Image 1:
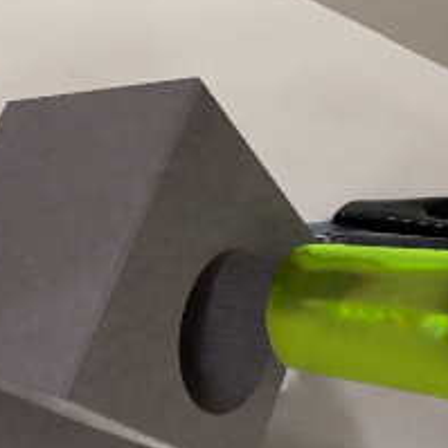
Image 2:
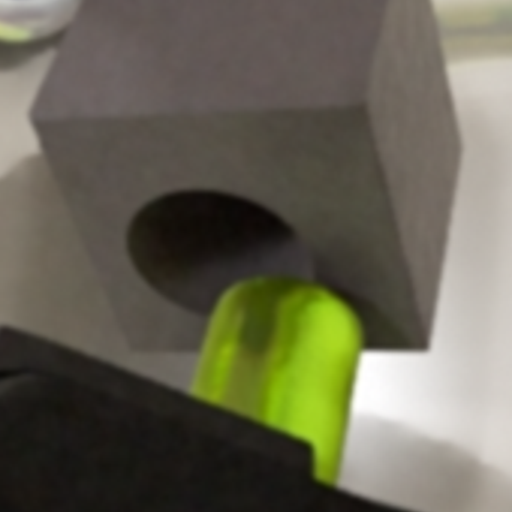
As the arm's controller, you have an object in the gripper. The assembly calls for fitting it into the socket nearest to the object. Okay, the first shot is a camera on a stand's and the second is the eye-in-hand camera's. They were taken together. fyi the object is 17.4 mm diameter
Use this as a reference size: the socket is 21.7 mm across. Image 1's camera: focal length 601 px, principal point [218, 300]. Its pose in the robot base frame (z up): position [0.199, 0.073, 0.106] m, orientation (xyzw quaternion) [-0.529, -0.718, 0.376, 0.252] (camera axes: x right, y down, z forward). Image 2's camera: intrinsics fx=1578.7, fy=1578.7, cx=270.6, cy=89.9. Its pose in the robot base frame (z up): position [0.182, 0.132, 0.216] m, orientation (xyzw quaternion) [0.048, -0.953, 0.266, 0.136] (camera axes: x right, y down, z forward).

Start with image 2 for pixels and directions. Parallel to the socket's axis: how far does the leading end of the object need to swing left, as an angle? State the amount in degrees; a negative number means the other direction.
0
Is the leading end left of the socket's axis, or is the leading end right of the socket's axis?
Right
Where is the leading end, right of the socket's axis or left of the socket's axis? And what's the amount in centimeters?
0.98 cm right
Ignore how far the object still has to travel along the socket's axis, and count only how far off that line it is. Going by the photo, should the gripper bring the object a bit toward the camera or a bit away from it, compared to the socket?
A bit toward the camera, 3.6 mm.
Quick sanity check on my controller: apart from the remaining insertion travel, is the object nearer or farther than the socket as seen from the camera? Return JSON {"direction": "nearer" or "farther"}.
{"direction": "farther"}
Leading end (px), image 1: [295, 306]
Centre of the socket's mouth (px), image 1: [233, 331]
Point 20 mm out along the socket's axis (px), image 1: [384, 358]
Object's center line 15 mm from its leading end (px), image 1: [402, 319]
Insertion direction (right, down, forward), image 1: [-0.80, -0.11, 0.58]
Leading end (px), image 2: [290, 321]
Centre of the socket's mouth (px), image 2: [218, 257]
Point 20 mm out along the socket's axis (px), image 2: [175, 397]
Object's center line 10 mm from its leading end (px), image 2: [273, 391]
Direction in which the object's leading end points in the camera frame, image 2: [0.19, -0.65, 0.74]
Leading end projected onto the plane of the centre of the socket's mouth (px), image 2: [295, 300]
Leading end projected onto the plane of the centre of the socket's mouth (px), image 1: [275, 303]
